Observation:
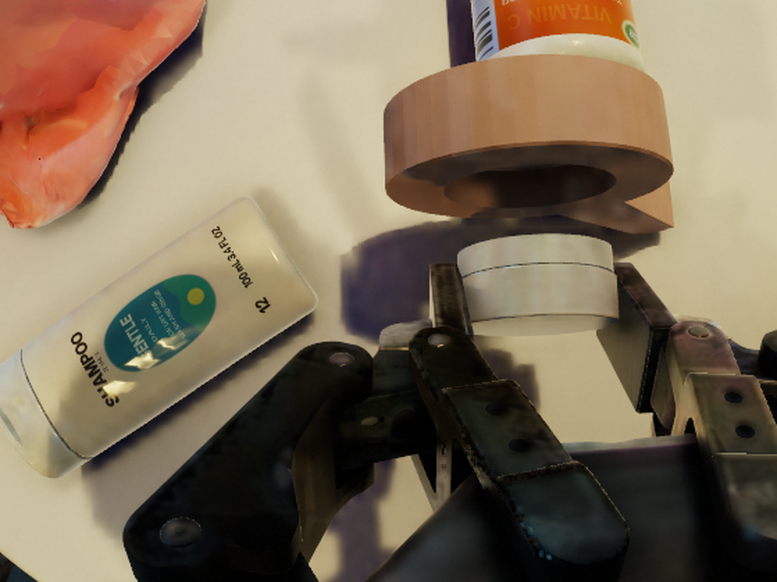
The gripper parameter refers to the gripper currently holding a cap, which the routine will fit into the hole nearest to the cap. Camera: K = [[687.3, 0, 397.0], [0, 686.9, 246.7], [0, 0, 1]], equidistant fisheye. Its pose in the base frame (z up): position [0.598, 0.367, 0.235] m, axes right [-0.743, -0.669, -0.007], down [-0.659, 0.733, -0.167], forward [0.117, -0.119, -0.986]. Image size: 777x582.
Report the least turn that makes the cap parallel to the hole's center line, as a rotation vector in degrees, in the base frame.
[-3, -3, 2]
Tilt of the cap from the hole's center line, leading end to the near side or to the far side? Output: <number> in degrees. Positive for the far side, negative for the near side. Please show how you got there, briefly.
If it were straight, the cap would be seen about 82° from end-on
It's seen about 77° from end-on
Its tail end leans 82 - 77 = 5° to the near side, so its leading end points to the far side
=> 5
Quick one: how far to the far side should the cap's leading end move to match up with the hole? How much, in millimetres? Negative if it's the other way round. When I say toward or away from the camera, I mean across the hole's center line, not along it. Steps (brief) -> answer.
Leading end at x=534, y=254, hole at x=530, y=188
Gap along the axis ≈ 16.4 mm
Pushed straight in, it lands at x=529, y=188
Its miss has a component of 0.1 px to the far side
Scale that way ≈ 0.97 px/mm
Offset = 0.1 / 0.97 = 0.1 mm
=> -0.1
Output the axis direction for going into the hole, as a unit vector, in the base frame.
[0.69, -0.72, 0.00]
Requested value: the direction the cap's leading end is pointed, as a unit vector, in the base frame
[0.67, -0.74, -0.08]
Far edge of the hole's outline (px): x=531, y=207
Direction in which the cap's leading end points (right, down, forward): [-0.01, -0.97, 0.24]
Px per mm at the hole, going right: 4.0
